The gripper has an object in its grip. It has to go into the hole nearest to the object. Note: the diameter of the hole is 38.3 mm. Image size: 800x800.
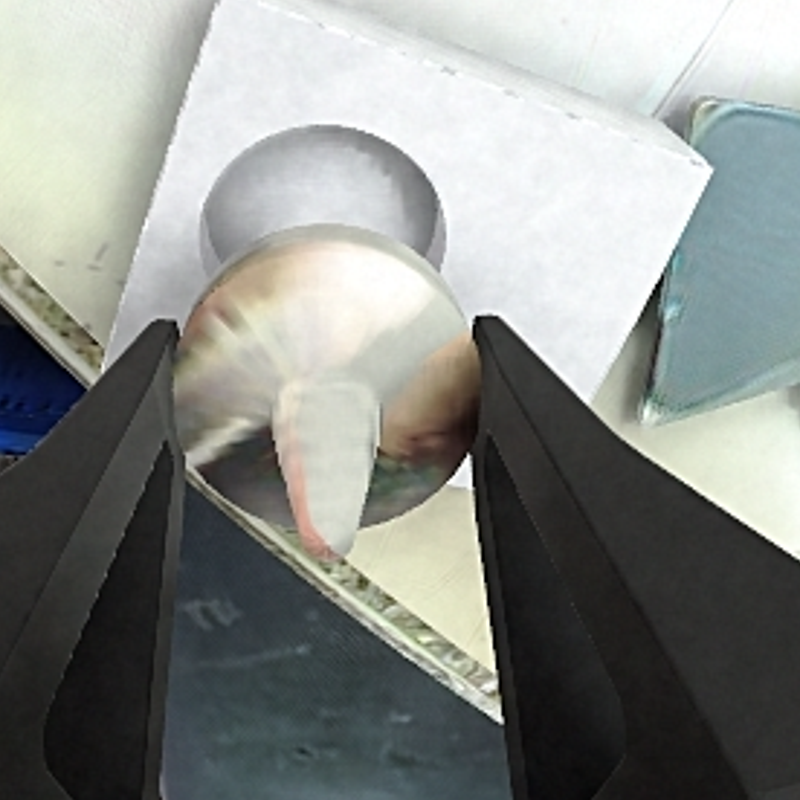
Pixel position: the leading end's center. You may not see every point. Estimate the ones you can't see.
(326,359)
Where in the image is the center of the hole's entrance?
(322,243)
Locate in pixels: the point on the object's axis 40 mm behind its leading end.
(327,536)
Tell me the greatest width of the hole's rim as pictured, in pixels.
247 px
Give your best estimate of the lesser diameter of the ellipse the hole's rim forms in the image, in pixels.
222 px
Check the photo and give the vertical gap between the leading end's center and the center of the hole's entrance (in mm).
27.0 mm
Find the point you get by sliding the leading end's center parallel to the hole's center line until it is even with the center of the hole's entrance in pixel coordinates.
(323,266)
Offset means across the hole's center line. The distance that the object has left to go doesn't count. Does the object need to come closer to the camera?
Yes.
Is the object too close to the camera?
No.
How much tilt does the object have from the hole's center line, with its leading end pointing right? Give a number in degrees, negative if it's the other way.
1
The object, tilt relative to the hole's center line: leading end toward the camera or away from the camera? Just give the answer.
away
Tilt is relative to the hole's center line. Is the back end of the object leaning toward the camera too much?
Yes
